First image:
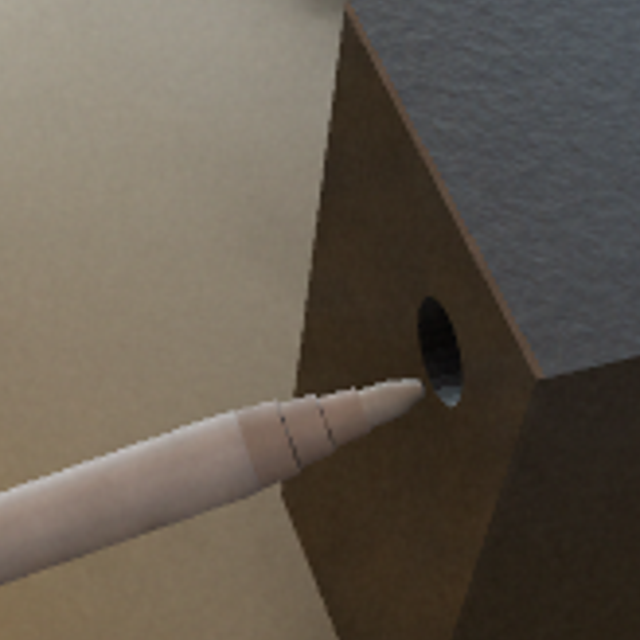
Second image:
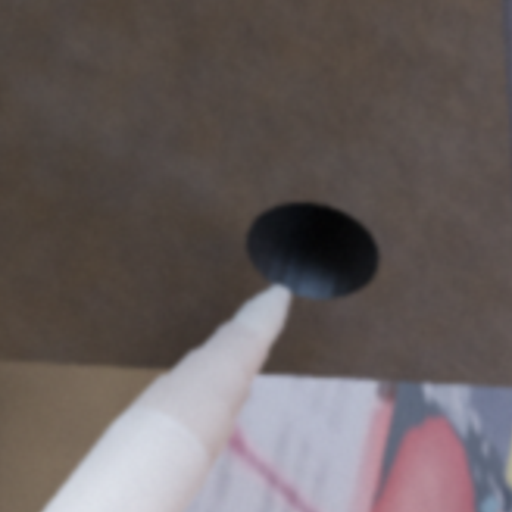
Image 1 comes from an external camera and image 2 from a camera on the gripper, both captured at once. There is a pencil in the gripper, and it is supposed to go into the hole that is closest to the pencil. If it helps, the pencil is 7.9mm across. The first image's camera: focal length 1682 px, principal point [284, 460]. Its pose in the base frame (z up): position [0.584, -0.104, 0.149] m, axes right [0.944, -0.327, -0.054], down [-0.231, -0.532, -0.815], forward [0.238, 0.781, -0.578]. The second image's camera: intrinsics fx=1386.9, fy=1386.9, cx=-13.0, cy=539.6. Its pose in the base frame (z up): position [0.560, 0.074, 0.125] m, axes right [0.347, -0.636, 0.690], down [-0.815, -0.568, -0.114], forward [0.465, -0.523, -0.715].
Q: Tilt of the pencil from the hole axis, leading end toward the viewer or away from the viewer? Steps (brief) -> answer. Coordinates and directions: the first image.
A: If it were straight, the pencil would be seen about 71° from end-on
It's seen about 86° from end-on
Its tail end leans 86 - 71 = 15° away from the viewer, so its leading end points toward the viewer
Final answer: Toward
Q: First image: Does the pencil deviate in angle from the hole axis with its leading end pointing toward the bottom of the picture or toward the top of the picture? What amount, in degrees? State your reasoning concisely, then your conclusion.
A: Leading end at [425, 387]
30 mm back along its center line: [114, 498]
If it were straight, that would be at [104, 464]
The difference has a component of 37.4 px toward the bottom of the picture
At about 11.28 px/mm, that's 37.4 / 11.28 = 3.3 mm
Its tail end leans asin(3.3 / 30) = 6° that way, so its leading end points toward the top of the picture
Final answer: Up, 6°
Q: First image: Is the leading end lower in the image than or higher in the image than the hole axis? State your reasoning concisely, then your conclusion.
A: Leading end at [425, 387], hole at [439, 351]
Gap along the axis ≈ 1.9 mm
Pushed straight in, it lands at [445, 383]
Its miss has a component of 31.9 px toward the bottom of the picture
Scale that way ≈ 11.03 px/mm
Offset = 31.9 / 11.03 = 2.9 mm
Final answer: Lower
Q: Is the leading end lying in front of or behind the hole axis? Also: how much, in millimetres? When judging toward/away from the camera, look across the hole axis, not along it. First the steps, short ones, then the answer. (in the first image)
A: The first image: leading end at [425, 387], hole at [439, 351]
The second image: leading end at [284, 290], hole at [311, 252]
Let g be the gap along the axis, d the offset away from the first image's camera, and s the offset downward in the first image
s ≈ 2.9 mm
In the first image it looks 2.0 mm out along the axis: 0.94 g + 0.34 d = 2.0
In the second image it looks -1.1 mm across the axis (right is positive): -0.98 d - 0.2 s = -1.1
Solving: g = 1.9 mm, d = 0.5 mm
Final answer: Behind, 0.5 mm
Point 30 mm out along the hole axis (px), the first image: [119, 426]
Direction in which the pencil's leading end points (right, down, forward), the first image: [0.94, -0.34, -0.02]
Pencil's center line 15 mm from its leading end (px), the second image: [180, 425]
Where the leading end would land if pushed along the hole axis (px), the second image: [290, 271]
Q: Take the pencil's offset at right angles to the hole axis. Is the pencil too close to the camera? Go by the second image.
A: No.
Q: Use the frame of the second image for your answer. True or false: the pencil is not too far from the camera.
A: False
